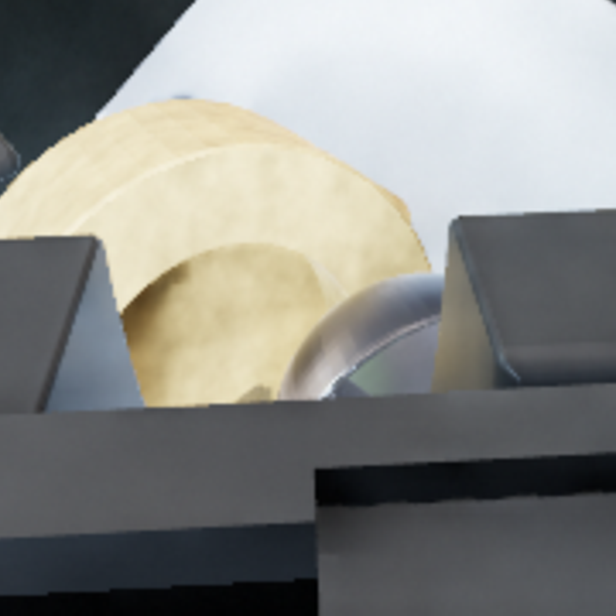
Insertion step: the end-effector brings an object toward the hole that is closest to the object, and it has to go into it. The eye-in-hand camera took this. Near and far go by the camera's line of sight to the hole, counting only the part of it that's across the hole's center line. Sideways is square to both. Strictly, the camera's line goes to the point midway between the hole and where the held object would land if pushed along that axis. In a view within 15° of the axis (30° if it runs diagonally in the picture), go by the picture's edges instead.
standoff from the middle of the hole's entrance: 11.8 mm
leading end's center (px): [375, 338]
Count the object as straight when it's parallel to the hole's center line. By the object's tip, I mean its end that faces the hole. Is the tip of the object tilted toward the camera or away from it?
toward
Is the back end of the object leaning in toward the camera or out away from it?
away
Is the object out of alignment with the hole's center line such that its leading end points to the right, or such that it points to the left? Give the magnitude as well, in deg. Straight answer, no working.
right, 13.9 deg
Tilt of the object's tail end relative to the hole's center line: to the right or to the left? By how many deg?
left, 13.9 deg
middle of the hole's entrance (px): [231, 397]
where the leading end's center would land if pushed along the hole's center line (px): [343, 309]
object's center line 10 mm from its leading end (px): [400, 381]
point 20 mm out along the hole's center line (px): [280, 462]
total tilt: 15.7 deg
